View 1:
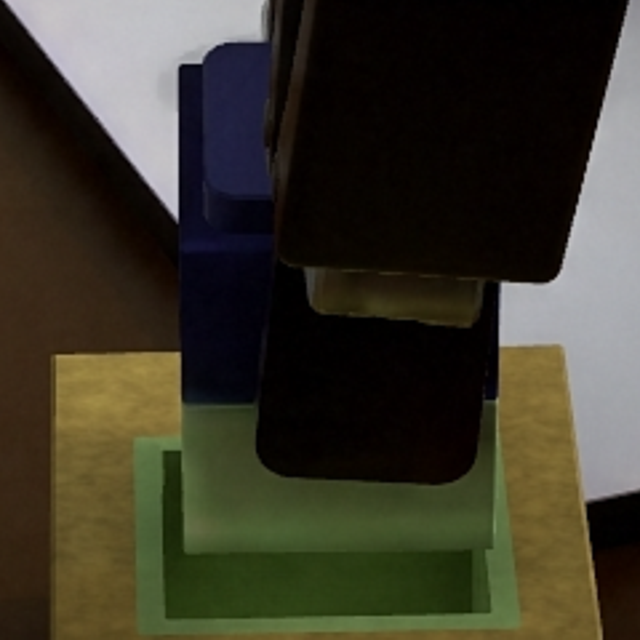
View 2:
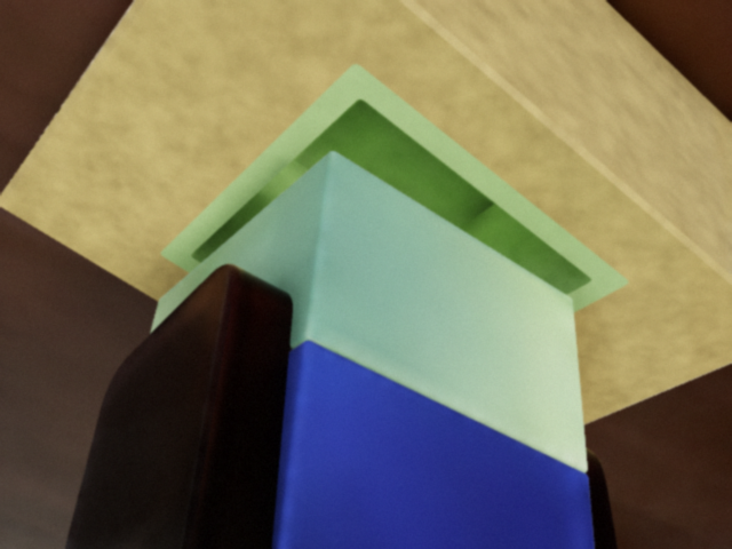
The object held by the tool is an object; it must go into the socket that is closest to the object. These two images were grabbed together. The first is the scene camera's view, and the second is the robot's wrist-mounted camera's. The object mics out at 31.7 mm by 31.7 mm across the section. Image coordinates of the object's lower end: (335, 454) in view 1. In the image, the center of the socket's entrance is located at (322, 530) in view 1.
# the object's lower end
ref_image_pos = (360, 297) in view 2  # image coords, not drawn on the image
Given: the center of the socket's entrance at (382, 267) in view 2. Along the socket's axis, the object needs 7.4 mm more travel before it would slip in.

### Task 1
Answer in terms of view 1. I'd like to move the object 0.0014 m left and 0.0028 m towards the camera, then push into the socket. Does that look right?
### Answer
Not yet. Swing the object's tail end 8° away from the camera, pivoting on its leading end. Then make that move, and guide it straight in.
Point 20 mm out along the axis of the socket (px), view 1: (321, 364)
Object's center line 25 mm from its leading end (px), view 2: (339, 524)
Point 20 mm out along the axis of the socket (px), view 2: (348, 412)
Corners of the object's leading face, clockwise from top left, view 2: (157, 298), (332, 146), (574, 297), (378, 400)
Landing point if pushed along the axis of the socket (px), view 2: (372, 248)
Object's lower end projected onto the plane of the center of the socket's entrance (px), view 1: (336, 515)
